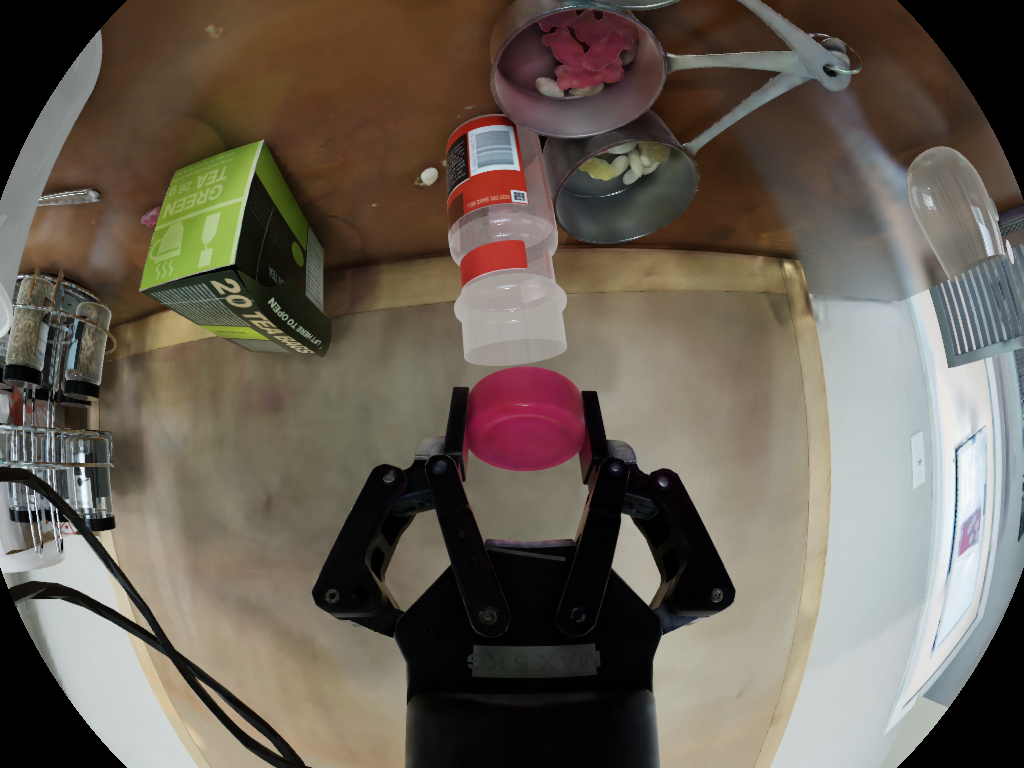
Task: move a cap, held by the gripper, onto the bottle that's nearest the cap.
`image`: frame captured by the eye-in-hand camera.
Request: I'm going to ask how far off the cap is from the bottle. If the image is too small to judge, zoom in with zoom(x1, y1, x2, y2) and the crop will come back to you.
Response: zoom(420, 280, 650, 510)
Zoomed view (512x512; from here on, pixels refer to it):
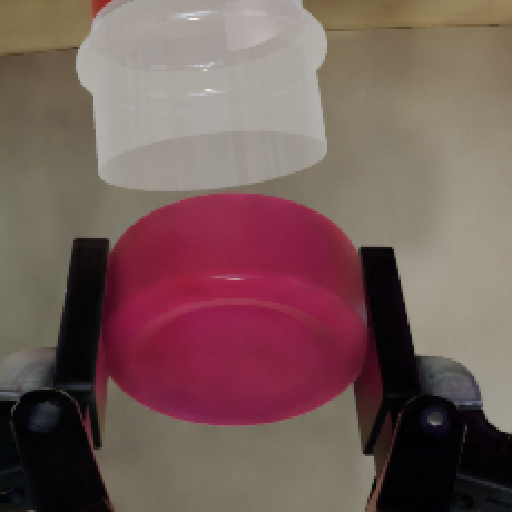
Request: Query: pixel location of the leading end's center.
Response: (233, 283)
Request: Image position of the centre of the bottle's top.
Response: (203, 77)
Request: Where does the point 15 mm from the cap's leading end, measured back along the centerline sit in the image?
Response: (234, 342)
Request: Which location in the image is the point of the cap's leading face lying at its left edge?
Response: (107, 288)
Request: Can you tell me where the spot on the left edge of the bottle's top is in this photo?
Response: (84, 91)
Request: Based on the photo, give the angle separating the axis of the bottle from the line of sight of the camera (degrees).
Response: 70
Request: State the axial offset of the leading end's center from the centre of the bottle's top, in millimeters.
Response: 41.1
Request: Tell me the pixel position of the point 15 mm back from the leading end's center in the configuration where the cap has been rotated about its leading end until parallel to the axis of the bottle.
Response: (241, 355)
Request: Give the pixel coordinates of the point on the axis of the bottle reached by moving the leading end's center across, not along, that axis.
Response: (225, 278)
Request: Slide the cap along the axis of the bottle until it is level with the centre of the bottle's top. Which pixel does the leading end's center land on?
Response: (213, 93)
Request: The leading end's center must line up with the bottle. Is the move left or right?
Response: Left
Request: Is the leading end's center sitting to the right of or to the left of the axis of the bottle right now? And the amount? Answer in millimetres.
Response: 1.5 mm right
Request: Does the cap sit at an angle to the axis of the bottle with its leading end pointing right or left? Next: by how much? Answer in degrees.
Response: 4° right
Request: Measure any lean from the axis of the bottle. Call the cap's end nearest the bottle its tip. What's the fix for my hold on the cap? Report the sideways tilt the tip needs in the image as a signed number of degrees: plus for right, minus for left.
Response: -4°
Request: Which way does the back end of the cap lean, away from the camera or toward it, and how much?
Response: Toward the camera, 34 degrees.
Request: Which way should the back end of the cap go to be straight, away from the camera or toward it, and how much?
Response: Away from the camera, 34 degrees.
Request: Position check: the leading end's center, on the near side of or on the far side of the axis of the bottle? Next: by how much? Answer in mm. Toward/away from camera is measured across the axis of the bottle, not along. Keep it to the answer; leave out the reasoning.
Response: 11.0 mm to the far side
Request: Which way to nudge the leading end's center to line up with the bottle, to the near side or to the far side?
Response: Near side
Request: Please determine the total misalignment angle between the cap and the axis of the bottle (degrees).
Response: 34
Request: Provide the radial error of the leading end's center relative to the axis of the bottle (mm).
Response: 11.1
